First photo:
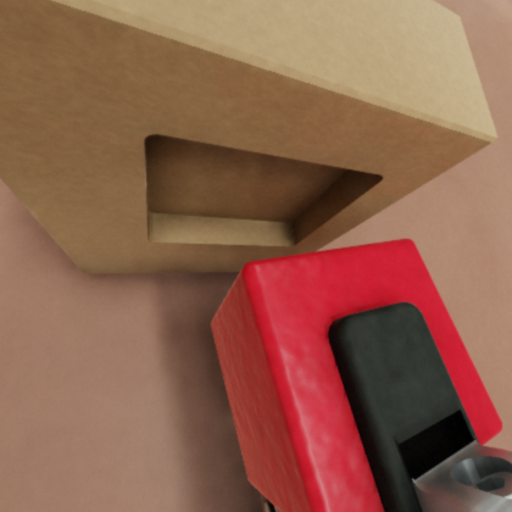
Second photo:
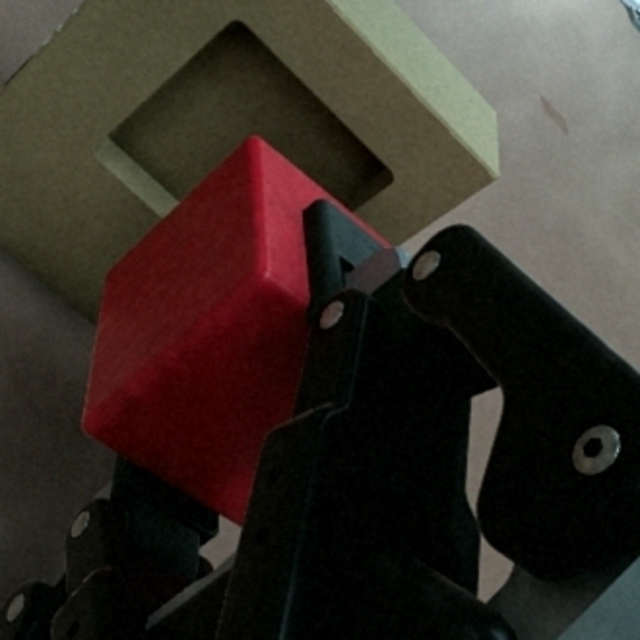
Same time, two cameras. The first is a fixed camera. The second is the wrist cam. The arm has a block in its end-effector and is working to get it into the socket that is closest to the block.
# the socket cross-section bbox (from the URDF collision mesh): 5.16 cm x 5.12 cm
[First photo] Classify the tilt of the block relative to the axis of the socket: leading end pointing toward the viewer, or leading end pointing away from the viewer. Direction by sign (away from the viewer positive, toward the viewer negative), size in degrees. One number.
5

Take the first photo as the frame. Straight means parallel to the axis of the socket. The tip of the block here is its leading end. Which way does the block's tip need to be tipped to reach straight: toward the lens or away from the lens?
Toward the lens, by 5°.

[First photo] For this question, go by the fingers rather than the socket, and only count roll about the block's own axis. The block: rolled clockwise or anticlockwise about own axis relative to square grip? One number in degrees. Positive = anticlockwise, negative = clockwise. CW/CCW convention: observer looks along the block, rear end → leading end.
0

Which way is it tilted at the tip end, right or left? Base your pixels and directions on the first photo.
left

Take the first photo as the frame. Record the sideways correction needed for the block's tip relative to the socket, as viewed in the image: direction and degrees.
Right, 11°

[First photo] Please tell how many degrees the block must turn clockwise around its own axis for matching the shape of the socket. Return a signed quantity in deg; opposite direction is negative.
1

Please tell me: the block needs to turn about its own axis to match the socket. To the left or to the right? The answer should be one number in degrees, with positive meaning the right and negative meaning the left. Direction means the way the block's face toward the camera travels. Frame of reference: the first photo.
1

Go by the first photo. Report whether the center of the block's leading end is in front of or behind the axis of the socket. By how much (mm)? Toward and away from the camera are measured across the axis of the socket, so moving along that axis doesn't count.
behind, 11 mm

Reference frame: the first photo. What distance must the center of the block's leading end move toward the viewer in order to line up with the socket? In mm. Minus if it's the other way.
11
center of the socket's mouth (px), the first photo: (250, 213)
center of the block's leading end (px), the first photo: (300, 282)
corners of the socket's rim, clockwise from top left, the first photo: (143, 131), (387, 176), (293, 246), (147, 242)
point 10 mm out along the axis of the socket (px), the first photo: (254, 248)
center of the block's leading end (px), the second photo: (258, 265)
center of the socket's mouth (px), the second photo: (240, 165)
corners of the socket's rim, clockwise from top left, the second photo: (88, 152), (236, 15), (398, 178), (243, 291)
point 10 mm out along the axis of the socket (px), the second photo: (232, 187)
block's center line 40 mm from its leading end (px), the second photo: (265, 388)
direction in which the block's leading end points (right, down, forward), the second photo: [-0.05, -0.53, 0.85]
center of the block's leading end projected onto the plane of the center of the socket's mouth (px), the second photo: (272, 220)
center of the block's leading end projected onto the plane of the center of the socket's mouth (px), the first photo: (292, 224)
